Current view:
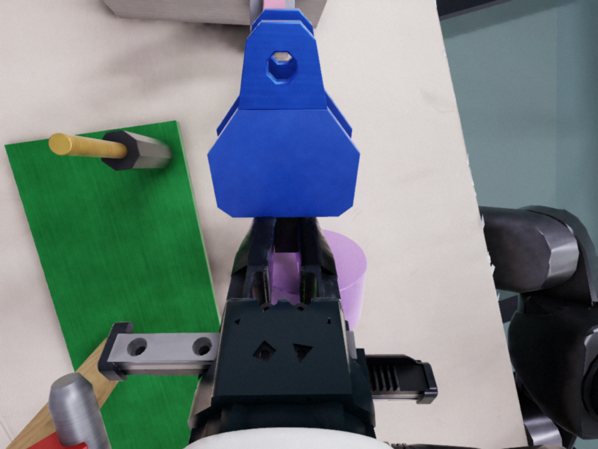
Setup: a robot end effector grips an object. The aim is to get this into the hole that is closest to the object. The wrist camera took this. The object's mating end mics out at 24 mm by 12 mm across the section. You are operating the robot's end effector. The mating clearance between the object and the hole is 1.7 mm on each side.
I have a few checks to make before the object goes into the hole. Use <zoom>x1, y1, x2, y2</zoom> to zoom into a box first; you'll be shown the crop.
<zoom>160, 70, 420, 330</zoom>
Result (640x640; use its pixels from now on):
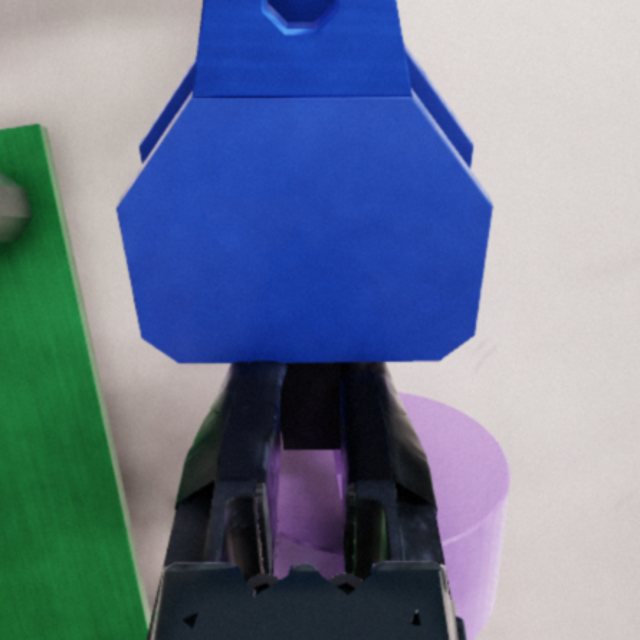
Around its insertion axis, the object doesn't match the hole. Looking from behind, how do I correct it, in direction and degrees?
Counter-clockwise by 4.6°
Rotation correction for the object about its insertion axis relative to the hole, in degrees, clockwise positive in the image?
-4.6
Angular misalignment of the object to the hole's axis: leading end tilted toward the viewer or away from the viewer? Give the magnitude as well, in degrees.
11.0° away
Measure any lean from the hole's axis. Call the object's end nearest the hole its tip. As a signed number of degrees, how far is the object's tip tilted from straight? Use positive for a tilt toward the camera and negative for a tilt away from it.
-11.0°
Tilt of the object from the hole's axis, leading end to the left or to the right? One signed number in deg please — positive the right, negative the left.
-0.3
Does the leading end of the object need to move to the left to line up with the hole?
No
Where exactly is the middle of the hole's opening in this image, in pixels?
[369, 459]
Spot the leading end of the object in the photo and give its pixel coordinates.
[312, 410]
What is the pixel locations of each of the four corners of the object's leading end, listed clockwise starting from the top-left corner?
[286, 374], [339, 373], [341, 450], [282, 451]
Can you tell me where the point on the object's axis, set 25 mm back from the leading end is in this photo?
[309, 316]
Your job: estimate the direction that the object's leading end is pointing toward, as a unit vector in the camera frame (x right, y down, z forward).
[-0.01, 0.75, 0.66]
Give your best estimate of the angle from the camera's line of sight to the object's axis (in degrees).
46.9
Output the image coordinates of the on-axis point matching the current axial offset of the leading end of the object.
[370, 410]
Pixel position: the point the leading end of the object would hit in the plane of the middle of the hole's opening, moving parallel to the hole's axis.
[313, 459]
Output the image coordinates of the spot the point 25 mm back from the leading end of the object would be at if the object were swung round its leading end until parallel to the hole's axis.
[309, 304]
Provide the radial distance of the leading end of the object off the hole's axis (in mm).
12.5
